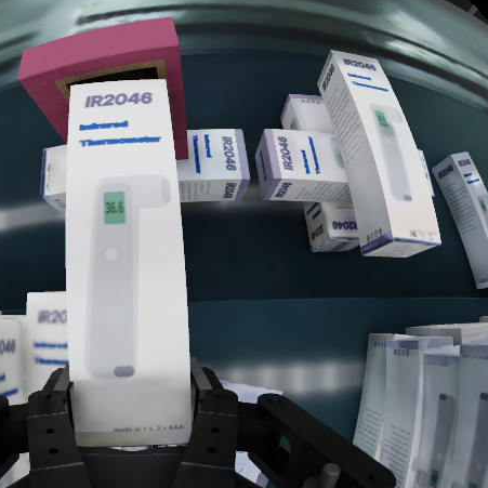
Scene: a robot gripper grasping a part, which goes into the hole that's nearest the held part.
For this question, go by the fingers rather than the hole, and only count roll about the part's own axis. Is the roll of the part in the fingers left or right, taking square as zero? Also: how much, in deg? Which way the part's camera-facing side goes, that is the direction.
1 deg left
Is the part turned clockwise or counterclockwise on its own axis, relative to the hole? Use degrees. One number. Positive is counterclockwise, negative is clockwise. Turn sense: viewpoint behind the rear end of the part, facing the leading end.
-9
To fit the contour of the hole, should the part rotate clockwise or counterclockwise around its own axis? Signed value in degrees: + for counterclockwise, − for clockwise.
9
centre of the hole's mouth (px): [119, 101]
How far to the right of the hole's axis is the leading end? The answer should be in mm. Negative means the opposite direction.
0
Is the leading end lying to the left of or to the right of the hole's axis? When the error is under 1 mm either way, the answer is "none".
none
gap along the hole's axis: 7 mm
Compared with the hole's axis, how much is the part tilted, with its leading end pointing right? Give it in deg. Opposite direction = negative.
1
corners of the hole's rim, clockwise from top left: [65, 84], [155, 66], [165, 119], [91, 130]
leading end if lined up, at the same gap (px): [120, 109]
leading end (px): [120, 107]
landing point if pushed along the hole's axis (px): [120, 99]
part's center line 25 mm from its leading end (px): [121, 142]
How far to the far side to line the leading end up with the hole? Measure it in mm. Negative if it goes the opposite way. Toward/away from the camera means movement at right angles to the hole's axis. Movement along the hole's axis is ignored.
2
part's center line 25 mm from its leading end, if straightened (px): [122, 142]
